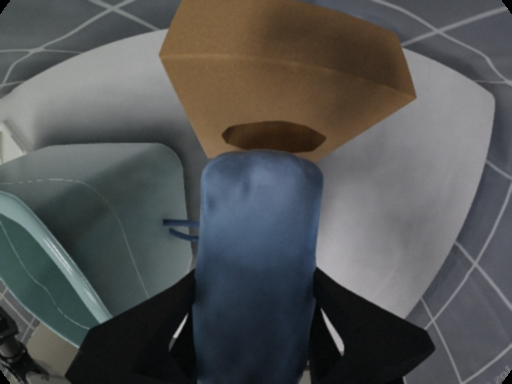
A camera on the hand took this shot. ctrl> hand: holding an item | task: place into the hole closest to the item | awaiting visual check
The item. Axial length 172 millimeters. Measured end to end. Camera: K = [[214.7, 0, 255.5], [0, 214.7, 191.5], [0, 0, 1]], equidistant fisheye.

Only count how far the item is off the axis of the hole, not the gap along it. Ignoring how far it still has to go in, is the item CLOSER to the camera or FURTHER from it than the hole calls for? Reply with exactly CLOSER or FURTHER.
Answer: CLOSER
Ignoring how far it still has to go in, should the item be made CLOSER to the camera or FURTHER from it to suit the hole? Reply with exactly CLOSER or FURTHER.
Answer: FURTHER
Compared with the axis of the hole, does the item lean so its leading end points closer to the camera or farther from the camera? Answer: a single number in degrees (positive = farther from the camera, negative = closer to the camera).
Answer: +0.7
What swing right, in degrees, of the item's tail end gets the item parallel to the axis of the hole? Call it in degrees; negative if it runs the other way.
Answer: -0.6
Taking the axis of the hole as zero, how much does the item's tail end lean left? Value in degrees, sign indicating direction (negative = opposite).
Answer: -0.6
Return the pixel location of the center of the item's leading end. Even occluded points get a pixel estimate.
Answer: (262, 158)
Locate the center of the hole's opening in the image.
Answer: (273, 140)
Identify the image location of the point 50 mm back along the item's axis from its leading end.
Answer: (257, 266)
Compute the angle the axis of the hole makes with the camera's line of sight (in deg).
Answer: 70.7°
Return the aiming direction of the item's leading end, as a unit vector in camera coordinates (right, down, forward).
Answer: [0.05, -0.99, 0.11]
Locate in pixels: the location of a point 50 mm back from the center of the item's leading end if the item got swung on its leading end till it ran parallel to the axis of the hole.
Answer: (256, 265)
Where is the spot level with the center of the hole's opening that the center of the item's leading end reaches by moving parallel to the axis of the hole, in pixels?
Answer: (264, 129)
